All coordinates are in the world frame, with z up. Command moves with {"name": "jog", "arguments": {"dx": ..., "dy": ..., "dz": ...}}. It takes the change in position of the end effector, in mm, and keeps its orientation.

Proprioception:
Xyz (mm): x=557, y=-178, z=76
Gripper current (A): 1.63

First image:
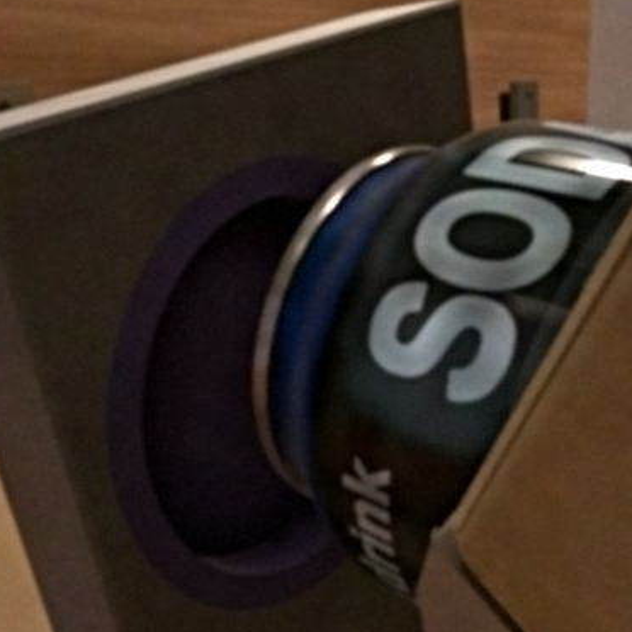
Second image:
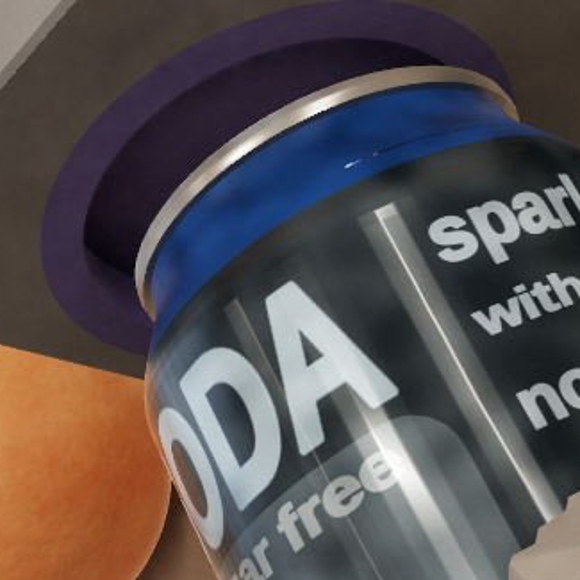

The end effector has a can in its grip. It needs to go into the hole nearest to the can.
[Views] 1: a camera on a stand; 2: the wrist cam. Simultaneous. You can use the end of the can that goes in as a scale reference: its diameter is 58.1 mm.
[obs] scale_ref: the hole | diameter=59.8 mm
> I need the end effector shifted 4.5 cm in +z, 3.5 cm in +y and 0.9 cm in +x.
{"name": "jog", "arguments": {"dx": 9, "dy": 35, "dz": 45}}
